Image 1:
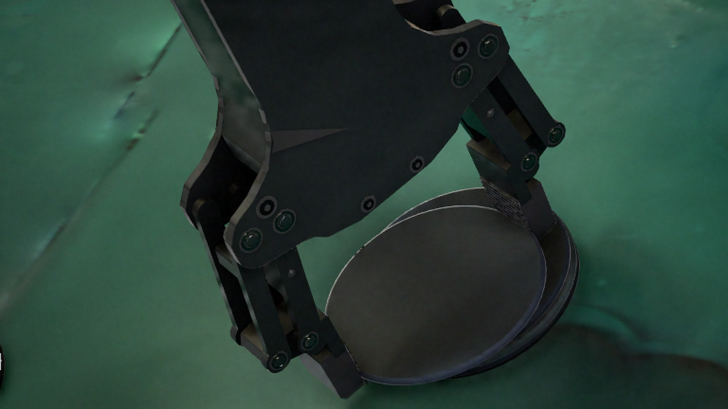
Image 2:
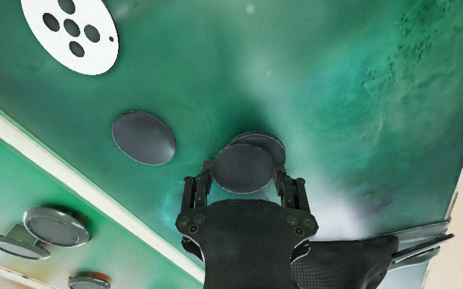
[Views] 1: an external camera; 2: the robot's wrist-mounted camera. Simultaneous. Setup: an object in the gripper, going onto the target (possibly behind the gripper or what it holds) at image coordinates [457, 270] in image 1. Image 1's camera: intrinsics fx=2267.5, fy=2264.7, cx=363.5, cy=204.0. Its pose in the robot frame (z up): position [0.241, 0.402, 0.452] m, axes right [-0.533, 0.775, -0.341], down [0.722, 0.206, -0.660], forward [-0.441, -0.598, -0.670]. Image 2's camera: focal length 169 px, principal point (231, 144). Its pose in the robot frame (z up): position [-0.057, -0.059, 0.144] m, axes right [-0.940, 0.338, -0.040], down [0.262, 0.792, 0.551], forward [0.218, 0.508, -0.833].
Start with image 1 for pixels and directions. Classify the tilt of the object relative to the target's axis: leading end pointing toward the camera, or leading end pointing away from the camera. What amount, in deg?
1.3° toward
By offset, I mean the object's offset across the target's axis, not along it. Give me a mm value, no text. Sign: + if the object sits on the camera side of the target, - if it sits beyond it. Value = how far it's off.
9.5
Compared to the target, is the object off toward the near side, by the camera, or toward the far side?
Toward the near side, 9.5 mm.
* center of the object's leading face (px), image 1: (435, 296)
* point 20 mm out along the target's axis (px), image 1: (434, 222)
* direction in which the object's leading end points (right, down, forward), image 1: [0.35, 0.67, 0.65]
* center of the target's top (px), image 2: (254, 162)
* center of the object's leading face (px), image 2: (242, 170)
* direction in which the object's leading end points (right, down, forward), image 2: [0.03, -0.53, 0.85]
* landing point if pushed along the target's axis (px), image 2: (242, 167)
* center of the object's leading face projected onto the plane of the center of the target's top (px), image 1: (440, 306)
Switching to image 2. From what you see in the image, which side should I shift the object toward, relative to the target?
The right
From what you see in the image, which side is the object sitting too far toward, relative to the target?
The left
